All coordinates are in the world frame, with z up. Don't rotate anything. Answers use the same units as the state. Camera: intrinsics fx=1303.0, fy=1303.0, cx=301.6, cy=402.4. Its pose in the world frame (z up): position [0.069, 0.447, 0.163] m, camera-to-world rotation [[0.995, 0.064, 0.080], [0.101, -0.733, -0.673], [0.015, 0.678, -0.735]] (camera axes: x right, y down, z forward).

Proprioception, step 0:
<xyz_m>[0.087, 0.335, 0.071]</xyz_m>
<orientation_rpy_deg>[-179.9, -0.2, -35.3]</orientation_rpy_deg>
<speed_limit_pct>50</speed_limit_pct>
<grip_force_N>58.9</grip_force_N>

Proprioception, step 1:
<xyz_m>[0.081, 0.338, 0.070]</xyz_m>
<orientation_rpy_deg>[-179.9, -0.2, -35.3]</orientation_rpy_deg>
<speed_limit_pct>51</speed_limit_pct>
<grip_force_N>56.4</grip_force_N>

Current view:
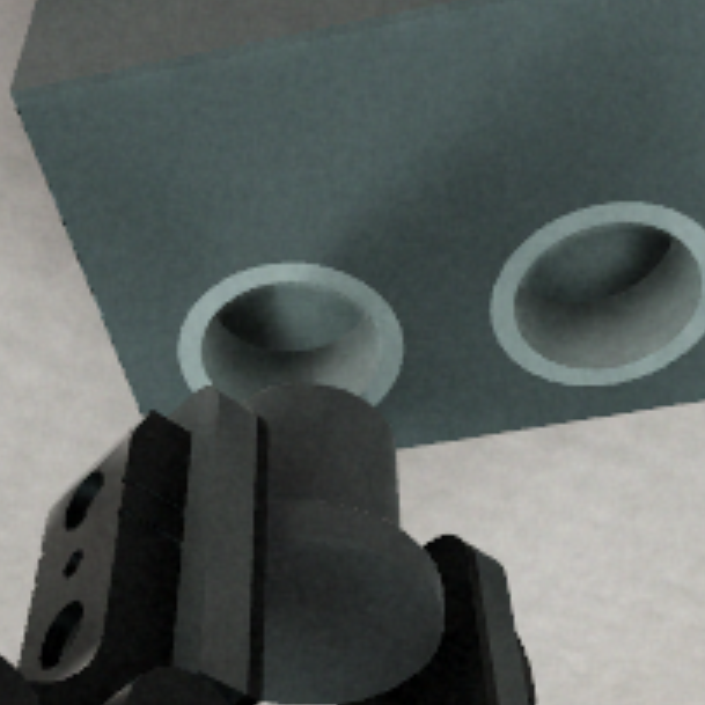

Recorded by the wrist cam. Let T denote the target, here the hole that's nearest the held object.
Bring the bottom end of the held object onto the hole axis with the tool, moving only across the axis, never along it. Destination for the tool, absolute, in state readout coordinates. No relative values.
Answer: [0.079, 0.336, 0.070]
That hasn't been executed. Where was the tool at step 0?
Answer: [0.087, 0.335, 0.071]
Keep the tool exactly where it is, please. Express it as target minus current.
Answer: [0.000, 0.000, 0.000]
